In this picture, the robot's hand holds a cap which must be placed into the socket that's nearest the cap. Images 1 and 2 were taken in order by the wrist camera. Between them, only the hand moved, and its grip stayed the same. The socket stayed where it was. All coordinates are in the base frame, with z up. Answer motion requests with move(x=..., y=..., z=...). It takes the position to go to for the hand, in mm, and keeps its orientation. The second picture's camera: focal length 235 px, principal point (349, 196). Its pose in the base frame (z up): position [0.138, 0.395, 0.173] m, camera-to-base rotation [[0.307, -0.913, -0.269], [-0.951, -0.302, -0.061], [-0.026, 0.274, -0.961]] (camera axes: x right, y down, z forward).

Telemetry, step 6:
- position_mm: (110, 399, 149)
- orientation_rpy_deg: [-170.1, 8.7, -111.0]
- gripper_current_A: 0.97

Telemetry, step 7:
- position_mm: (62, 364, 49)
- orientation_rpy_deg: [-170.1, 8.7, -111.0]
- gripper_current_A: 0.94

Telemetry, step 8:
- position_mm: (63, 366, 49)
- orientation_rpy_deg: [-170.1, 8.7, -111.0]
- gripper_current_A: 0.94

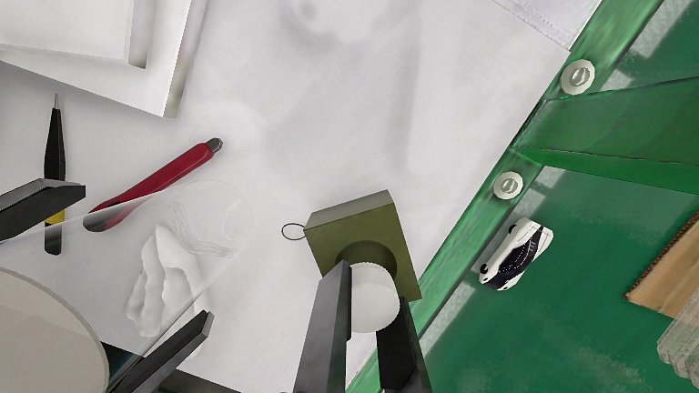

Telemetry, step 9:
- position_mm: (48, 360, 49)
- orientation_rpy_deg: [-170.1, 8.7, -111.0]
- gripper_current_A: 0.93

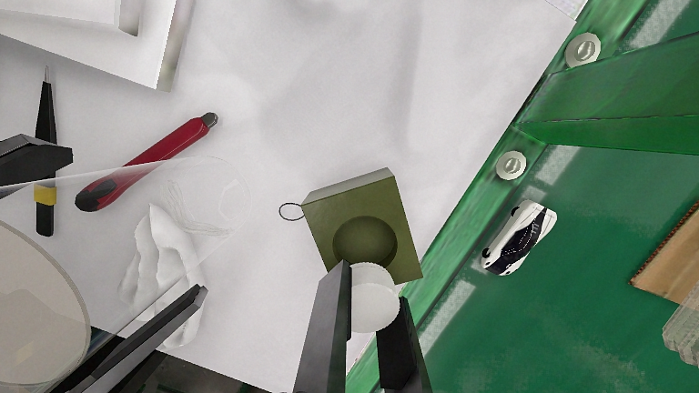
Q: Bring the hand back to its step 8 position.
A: move(x=63, y=366, z=49)
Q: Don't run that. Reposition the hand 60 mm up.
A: move(x=48, y=360, z=109)
